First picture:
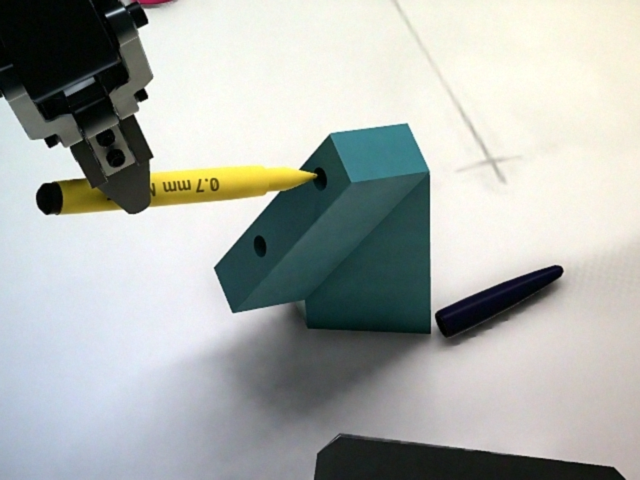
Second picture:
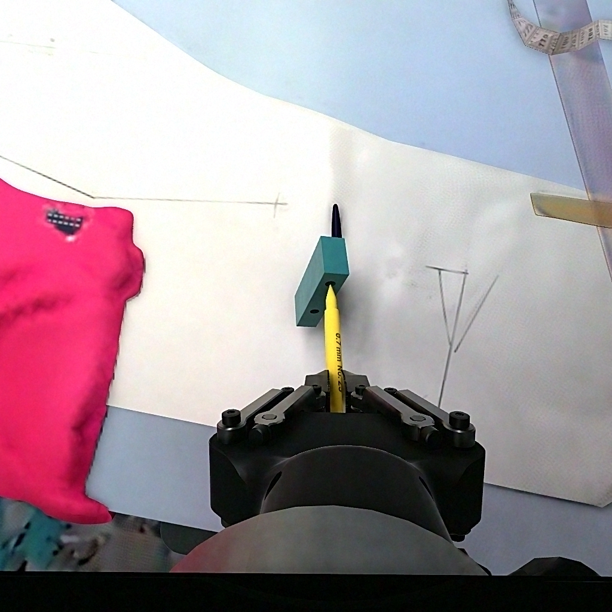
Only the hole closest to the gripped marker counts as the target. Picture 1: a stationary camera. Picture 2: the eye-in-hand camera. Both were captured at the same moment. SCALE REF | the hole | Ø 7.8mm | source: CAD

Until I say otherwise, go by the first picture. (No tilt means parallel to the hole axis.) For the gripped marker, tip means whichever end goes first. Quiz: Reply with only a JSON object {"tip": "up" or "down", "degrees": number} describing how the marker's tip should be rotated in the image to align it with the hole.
{"tip": "up", "degrees": 3}
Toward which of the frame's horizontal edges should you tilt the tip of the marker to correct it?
Toward the top edge
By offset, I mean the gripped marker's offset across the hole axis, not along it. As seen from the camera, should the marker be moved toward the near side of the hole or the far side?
far
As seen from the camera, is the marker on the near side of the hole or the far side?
near
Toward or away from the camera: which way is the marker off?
Toward the camera
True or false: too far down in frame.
False
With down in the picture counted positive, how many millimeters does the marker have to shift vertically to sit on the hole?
1.2 mm
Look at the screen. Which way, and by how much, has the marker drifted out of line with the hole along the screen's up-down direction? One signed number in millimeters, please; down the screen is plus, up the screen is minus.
-1.2 mm
